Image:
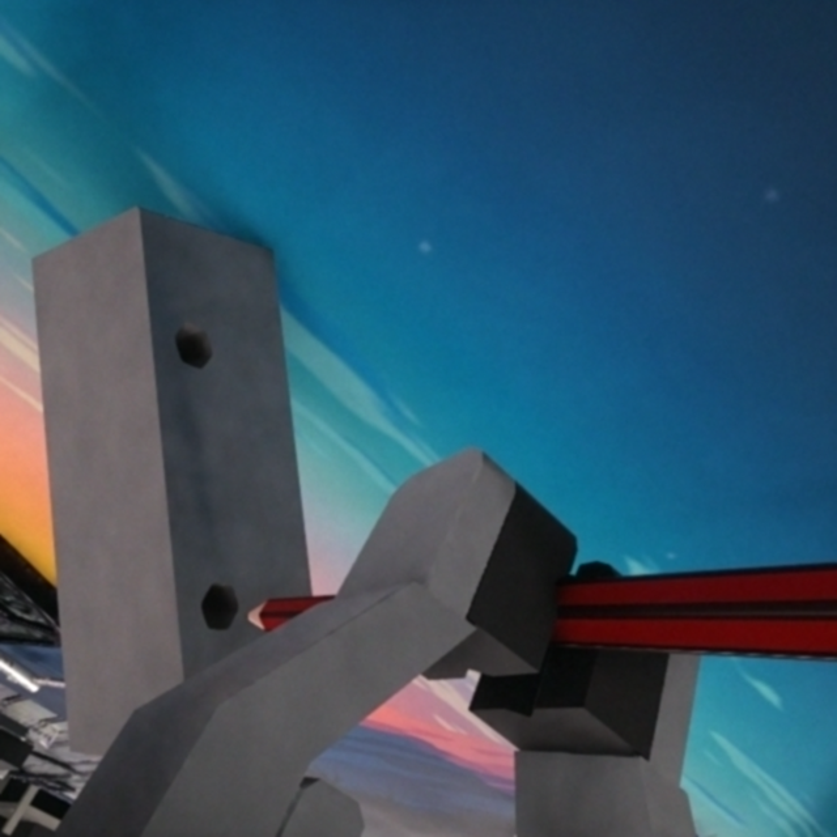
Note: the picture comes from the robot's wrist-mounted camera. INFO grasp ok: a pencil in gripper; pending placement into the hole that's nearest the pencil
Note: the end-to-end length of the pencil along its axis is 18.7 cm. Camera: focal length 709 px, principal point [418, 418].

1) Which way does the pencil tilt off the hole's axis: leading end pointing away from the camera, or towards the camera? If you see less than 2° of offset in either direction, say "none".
Away
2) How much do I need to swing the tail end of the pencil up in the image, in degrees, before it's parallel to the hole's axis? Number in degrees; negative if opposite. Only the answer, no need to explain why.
0
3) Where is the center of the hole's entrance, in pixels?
[220, 606]
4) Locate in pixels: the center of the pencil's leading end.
[246, 615]
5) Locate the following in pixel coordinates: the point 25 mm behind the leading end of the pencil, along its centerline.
[286, 615]
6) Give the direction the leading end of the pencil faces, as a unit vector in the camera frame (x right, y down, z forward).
[-0.51, 0.23, 0.83]
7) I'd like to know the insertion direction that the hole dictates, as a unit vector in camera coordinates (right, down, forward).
[-0.84, 0.16, 0.51]
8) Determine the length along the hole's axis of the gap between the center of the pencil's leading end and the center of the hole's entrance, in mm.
8.4
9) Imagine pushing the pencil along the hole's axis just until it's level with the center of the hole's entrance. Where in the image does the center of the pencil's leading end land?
[220, 616]
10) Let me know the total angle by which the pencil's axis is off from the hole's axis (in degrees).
27
